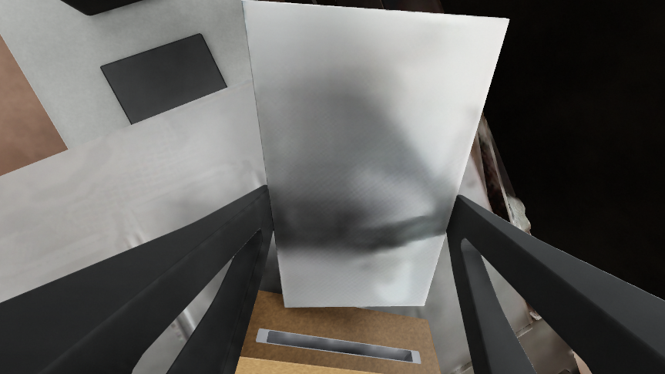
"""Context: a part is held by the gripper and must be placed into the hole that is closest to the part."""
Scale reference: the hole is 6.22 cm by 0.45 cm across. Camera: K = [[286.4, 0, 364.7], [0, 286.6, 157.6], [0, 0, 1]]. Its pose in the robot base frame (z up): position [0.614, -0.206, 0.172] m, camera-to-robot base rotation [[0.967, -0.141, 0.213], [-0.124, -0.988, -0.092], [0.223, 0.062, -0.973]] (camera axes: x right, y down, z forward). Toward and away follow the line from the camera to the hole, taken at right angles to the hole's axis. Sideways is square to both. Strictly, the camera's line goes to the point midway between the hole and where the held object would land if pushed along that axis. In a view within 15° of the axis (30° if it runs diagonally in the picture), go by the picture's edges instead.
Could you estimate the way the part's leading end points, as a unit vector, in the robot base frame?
[-0.07, -0.88, -0.47]

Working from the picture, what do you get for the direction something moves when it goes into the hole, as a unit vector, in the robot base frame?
[-0.37, -0.80, -0.47]

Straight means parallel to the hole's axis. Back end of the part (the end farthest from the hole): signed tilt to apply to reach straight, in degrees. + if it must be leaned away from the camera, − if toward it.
10°

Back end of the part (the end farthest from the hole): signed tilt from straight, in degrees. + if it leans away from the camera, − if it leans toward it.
-10°

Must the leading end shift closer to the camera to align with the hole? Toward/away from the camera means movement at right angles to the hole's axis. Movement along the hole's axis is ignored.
Yes

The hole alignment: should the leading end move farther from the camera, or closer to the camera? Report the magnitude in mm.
Closer, 12.2 mm

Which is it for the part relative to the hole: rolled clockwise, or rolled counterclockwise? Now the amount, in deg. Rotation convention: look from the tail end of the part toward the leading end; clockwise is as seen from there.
0 deg

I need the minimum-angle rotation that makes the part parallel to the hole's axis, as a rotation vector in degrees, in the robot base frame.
[2, 8, -15]

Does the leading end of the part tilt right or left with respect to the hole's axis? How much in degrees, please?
Right, 14 deg

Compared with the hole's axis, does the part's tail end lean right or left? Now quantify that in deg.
Left, 14 deg

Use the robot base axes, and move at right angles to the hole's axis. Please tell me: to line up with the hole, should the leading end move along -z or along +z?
+z

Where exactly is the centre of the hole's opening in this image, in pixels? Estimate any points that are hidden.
x=344, y=346

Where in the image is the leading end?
x=355, y=303

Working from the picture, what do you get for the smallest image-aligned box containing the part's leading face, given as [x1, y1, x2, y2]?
[284, 299, 423, 307]

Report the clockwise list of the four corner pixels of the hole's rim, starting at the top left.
x=269, y=330, x=411, y=350, x=413, y=362, x=266, y=342

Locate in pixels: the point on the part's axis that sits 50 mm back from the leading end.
x=362, y=218

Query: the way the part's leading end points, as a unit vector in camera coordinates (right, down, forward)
[-0.07, 0.85, 0.52]

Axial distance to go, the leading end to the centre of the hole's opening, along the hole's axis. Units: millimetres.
9.8 mm

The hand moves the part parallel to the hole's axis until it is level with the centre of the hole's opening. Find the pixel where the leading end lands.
x=348, y=316

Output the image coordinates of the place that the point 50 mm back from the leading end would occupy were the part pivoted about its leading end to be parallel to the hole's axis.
x=403, y=221

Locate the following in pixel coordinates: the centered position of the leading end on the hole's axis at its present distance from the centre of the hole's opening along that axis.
x=352, y=334

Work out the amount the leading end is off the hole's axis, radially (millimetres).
13.2 mm
